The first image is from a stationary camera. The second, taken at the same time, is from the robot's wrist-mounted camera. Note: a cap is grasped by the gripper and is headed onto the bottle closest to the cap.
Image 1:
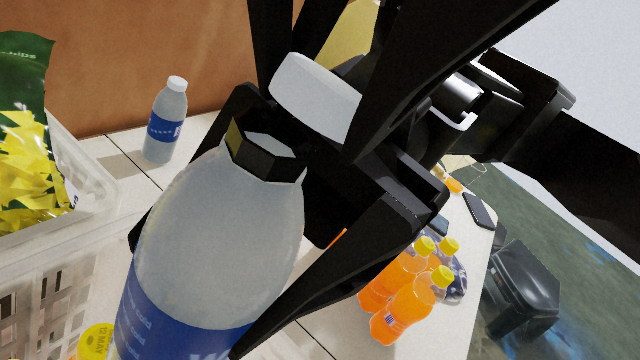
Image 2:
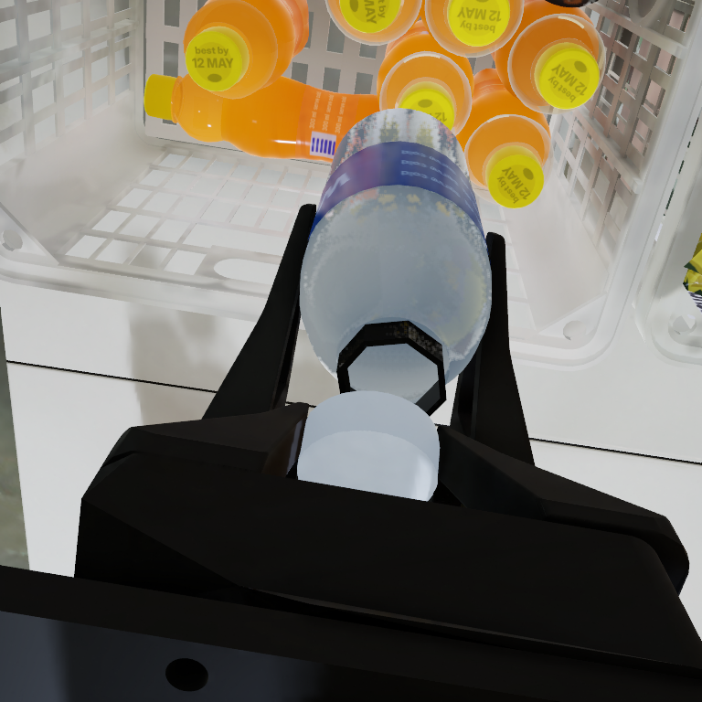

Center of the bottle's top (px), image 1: (276, 132)
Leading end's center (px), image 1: (312, 114)
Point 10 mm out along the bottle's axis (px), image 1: (291, 103)
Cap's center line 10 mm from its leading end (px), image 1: (331, 85)
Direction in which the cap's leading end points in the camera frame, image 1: [-0.55, 0.77, 0.33]
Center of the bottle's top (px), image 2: (391, 386)
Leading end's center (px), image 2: (370, 437)
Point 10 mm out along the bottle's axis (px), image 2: (389, 411)
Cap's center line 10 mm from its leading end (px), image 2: (367, 473)
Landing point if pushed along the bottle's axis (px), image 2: (372, 421)
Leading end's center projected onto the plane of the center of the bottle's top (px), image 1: (303, 131)

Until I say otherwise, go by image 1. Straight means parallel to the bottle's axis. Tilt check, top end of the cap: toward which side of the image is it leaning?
Right

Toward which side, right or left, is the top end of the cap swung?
right

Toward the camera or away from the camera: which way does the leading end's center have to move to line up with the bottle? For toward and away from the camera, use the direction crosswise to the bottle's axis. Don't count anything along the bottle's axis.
Toward

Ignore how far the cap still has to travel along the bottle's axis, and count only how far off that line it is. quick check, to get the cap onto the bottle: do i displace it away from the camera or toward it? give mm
toward the camera, 8 mm

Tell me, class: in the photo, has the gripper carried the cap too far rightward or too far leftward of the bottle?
It has carried it too far rightward.

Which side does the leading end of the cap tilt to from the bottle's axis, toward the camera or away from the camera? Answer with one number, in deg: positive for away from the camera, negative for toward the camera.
-13

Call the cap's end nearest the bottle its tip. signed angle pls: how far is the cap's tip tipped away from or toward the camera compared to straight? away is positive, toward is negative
-13°
